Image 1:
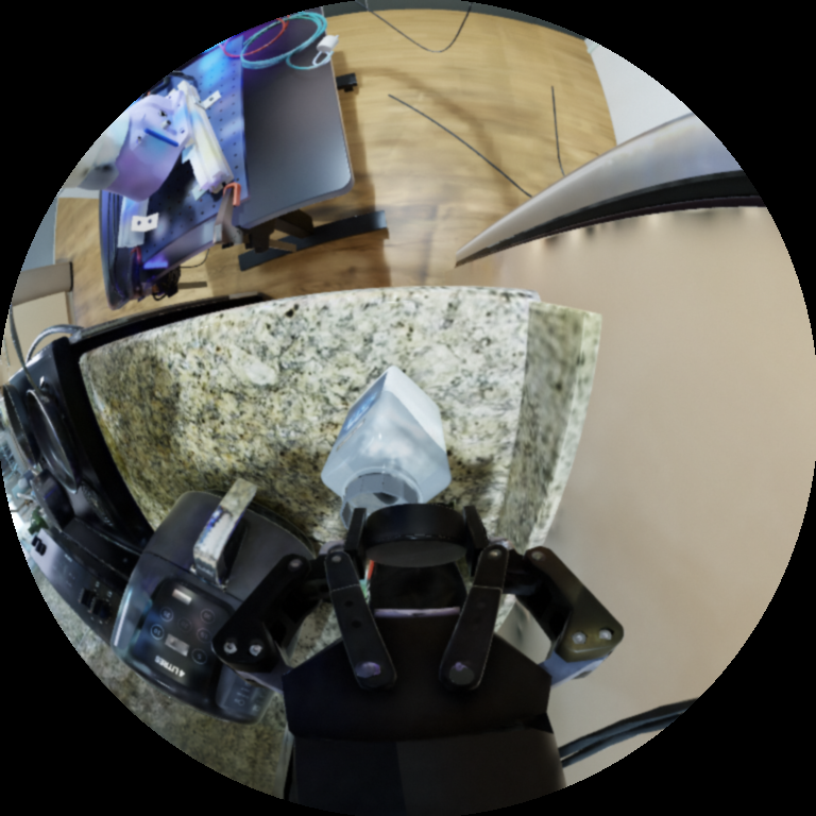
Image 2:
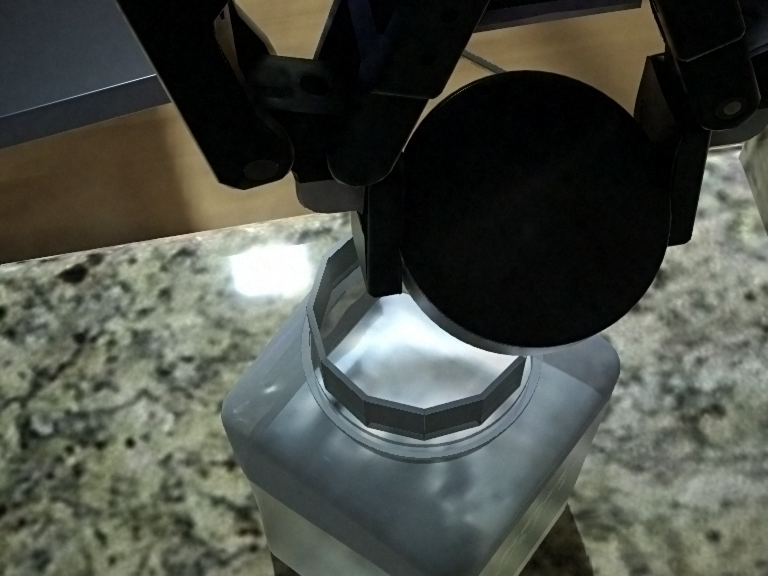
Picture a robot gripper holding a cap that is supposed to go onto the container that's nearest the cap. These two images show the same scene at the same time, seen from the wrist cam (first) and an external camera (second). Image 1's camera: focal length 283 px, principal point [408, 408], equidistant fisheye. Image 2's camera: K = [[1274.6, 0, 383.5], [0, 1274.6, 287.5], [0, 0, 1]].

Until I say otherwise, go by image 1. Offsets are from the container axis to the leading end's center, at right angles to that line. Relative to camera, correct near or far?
Far
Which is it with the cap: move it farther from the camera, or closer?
Move it farther from the camera, 11.6 mm.
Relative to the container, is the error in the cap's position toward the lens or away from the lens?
Toward the lens
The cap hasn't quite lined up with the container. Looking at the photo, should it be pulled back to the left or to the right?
It should be pulled back to the left.
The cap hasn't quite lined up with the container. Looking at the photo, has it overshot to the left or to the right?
It has overshot to the right.
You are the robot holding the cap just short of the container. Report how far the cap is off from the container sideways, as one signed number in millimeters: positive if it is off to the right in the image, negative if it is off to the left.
+21.3 mm
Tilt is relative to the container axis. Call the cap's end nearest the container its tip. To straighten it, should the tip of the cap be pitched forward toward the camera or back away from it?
The tip should be pitched back away from the camera.
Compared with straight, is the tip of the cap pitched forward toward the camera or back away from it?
The tip is pitched forward toward the camera.
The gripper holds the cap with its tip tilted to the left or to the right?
The tip is tilted to the left.
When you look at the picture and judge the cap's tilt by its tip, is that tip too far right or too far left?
The tip is too far left.
